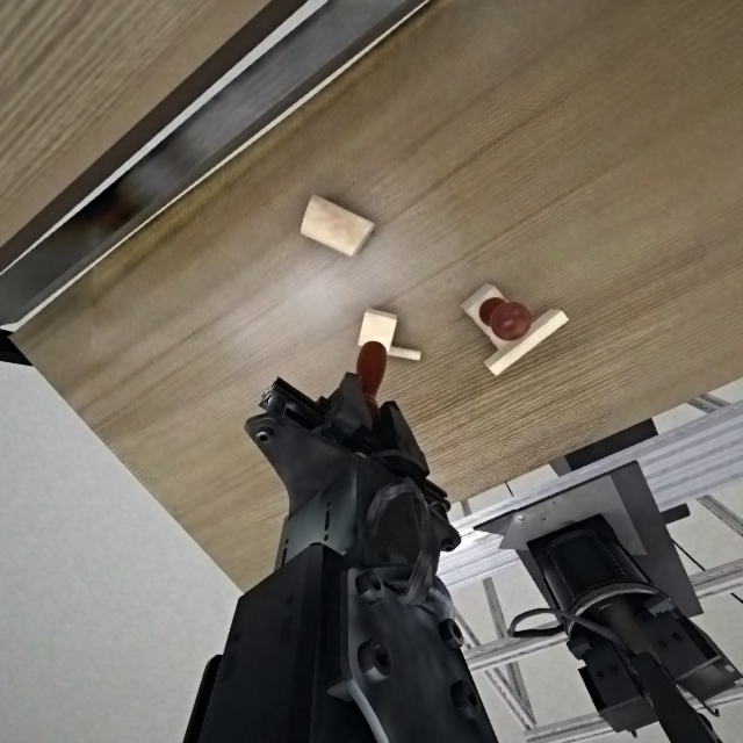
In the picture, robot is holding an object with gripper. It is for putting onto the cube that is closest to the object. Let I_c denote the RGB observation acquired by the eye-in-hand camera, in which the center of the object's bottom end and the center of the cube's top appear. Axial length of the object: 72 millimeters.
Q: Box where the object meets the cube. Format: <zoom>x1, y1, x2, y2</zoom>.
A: <zoom>290, 260, 450, 420</zoom>
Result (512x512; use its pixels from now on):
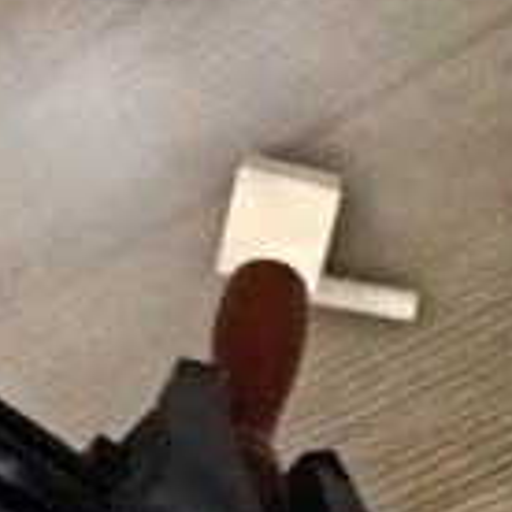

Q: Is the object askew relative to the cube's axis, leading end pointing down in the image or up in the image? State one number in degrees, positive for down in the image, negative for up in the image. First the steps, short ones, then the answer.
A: Leading end at (267, 292)
50 mm back along its center line: (240, 442)
If it were straight, that would be at (252, 374)
The difference has a component of 72.8 px down in the image
At about 5.55 px/mm, that's 72.8 / 5.55 = 13.1 mm
Its tail end leans asin(13.1 / 50) = 15° that way, so its leading end points up in the image
=> -15

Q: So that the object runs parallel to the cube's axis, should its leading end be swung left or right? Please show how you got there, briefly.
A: Leading end at (267, 292)
50 mm back along its center line: (240, 442)
If it were straight, that would be at (252, 374)
The difference has a component of 12.2 px left
At about 5.95 px/mm, that's 12.2 / 5.95 = 2.1 mm
Its tail end leans asin(2.1 / 50) = 2° that way, so its leading end points right
=> Left

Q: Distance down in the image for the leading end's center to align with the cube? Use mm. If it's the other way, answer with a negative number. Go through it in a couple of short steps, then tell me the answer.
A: Leading end at (267, 292), cube at (277, 233)
Gap along the axis ≈ 75.5 mm
Pushed straight on, it lands at (281, 217)
Its miss has a component of 15.3 px up in the image
Scale that way ≈ 3.59 px/mm
Offset = 15.3 / 3.59 = 4.3 mm
=> 4.3
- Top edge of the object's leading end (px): (266, 255)
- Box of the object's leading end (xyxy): [225, 255, 309, 327]
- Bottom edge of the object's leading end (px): (268, 327)
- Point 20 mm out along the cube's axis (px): (274, 250)
